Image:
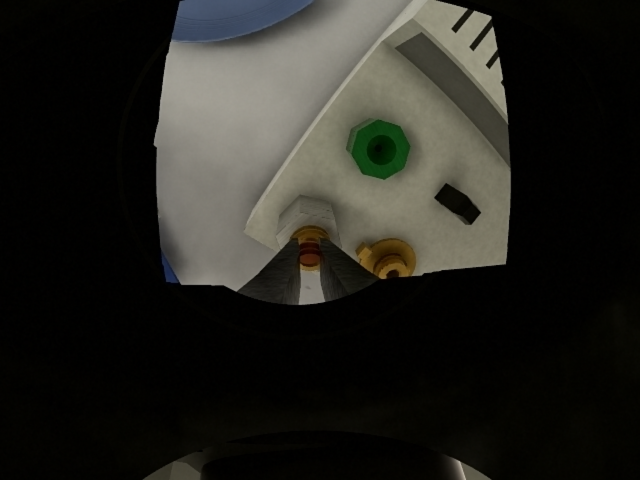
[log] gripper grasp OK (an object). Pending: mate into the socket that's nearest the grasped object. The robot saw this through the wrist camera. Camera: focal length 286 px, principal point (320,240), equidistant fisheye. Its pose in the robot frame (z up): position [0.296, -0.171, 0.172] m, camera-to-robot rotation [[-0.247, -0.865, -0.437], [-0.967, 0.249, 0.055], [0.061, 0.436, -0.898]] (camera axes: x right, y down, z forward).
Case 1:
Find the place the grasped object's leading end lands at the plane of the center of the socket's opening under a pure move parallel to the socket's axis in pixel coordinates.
(308,240)

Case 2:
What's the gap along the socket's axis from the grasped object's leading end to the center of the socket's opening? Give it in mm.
6.0 mm

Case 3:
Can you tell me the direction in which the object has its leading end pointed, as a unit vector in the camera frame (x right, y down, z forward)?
[-0.06, -0.84, 0.54]

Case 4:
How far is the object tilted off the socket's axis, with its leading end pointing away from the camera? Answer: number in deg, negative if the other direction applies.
-31.5

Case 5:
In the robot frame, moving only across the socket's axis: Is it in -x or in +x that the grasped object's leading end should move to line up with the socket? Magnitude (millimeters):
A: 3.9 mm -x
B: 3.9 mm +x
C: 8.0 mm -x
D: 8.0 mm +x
C

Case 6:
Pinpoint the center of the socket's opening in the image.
(310,254)

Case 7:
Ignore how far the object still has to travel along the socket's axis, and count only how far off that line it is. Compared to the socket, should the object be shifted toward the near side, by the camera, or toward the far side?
Toward the far side, 8.1 mm.

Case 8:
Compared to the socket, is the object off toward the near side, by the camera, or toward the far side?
Toward the near side, 8.1 mm.

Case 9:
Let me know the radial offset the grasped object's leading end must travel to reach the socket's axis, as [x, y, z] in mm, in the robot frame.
[-8.0, 1.2, 0.0]

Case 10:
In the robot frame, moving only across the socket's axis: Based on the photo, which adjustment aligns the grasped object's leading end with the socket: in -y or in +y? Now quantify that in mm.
1.2 mm +y

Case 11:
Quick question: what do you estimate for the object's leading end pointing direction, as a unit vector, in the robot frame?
[0.51, -0.12, -0.85]

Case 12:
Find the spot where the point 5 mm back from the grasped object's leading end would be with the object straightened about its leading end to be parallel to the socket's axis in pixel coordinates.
(309,251)

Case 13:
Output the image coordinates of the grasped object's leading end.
(308,246)

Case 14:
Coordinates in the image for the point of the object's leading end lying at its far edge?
(309,252)

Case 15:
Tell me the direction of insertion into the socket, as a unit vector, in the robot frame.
[0.00, 0.00, -1.00]

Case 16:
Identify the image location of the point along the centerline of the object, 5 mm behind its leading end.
(309,255)
